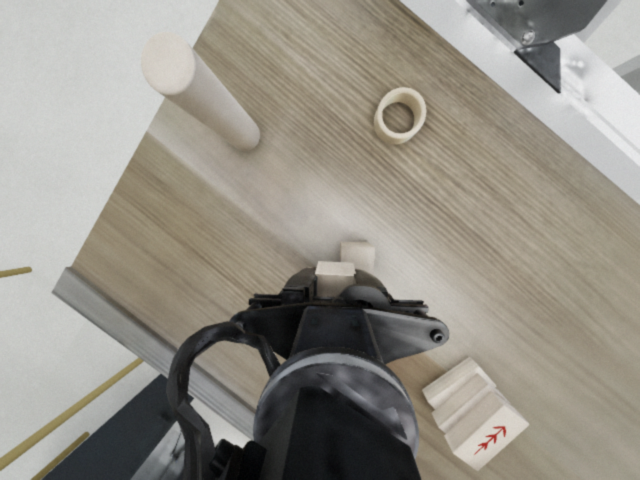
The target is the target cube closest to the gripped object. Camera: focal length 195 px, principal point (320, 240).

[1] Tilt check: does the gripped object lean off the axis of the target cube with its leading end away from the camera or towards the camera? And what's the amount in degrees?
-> towards, 4°
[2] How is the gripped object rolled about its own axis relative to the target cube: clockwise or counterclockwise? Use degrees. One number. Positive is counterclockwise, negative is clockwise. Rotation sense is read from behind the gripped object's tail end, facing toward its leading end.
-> 0
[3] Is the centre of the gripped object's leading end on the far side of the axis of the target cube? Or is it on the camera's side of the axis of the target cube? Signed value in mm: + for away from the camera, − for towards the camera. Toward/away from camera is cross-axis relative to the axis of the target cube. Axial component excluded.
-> +6.6
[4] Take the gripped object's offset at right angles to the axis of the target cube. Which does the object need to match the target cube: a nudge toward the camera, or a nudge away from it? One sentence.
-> It needs a nudge toward the camera.
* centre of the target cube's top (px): (357, 262)
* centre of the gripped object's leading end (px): (334, 278)
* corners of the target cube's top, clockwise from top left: (341, 245), (375, 246), (373, 279), (340, 278)
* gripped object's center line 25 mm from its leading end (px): (334, 291)
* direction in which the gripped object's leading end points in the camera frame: [0.08, -0.20, 0.98]
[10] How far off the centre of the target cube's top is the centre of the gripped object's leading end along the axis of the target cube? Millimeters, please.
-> Unclear at this size: probably 0 to 11 mm. A closer look would help.
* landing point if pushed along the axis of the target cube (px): (334, 275)
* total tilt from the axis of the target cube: 5°
